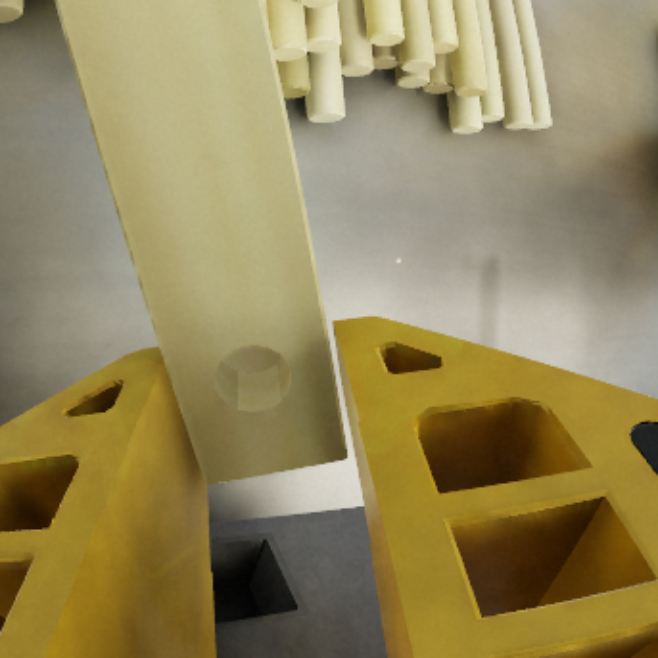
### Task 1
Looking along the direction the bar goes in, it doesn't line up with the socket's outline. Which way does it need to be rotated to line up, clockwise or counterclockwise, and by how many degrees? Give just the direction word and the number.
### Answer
counterclockwise 18.1
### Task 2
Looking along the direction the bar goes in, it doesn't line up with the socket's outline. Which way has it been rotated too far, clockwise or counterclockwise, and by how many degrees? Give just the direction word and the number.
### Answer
clockwise 18.1
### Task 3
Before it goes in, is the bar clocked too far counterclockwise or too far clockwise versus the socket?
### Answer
clockwise
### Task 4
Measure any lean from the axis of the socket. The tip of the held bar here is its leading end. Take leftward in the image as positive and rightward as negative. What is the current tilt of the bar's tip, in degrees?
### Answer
-25.4°
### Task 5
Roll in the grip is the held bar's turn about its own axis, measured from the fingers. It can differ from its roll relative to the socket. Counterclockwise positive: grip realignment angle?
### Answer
-3.7°
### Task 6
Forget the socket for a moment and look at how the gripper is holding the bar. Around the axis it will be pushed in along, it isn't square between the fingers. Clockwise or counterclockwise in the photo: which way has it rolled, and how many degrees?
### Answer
counterclockwise, 3.7 degrees
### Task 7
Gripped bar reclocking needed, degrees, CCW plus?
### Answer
-3.7°
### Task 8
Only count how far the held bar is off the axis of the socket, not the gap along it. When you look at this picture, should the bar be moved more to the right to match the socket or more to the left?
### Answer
right
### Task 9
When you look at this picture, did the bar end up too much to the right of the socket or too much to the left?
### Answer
left
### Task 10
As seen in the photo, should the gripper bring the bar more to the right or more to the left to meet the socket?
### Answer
It should bring it more to the right.
